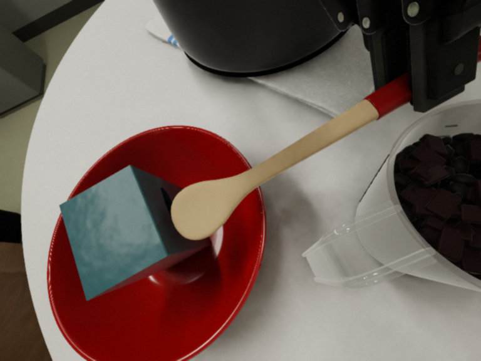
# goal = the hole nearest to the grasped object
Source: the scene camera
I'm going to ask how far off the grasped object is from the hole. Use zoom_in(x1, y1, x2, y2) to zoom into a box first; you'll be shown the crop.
zoom_in(80, 90, 350, 360)
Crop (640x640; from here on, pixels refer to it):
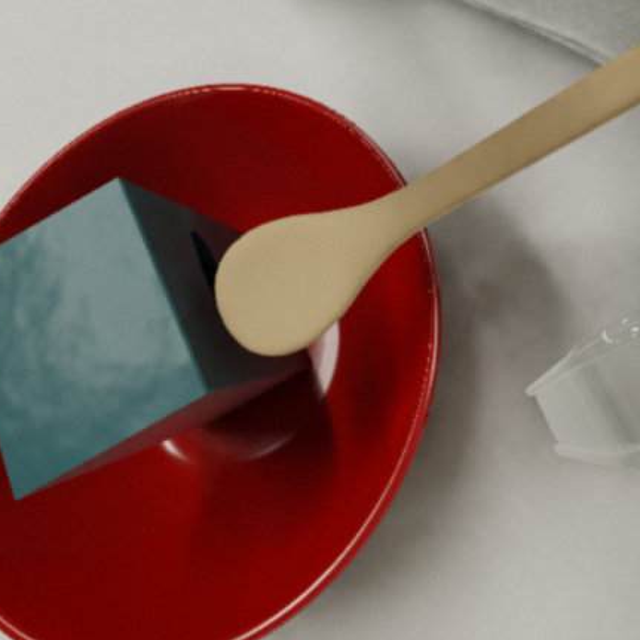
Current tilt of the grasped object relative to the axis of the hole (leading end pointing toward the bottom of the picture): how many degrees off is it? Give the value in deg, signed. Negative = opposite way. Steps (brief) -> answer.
Leading end at [224, 318]
50 mm back along its center line: [415, 206]
If it were straight, that would be at [417, 210]
The difference has a component of 4.4 px toward the top of the picture
At about 4.47 px/mm, that's 4.4 / 4.47 = 1.0 mm
Its back end leans asin(1.0 / 50) = 1° that way, so its leading end points toward the bottom of the picture
Final answer: +1
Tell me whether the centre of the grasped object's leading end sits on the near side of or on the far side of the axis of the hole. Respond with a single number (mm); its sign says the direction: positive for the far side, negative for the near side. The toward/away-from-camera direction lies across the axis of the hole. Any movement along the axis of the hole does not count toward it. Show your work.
Leading end at [224, 318], hole at [217, 285]
Gap along the axis ≈ 6.4 mm
Pushed straight in, it lands at [200, 332]
Its miss has a component of 37.9 px to the near side
Scale that way ≈ 1.62 px/mm
Offset = 37.9 / 1.62 = 23.4 mm
Final answer: -23.4
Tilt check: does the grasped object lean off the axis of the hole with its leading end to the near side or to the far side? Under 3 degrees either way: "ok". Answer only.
ok
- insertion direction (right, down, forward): [-0.87, 0.49, 0.02]
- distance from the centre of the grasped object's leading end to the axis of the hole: 24.7 mm
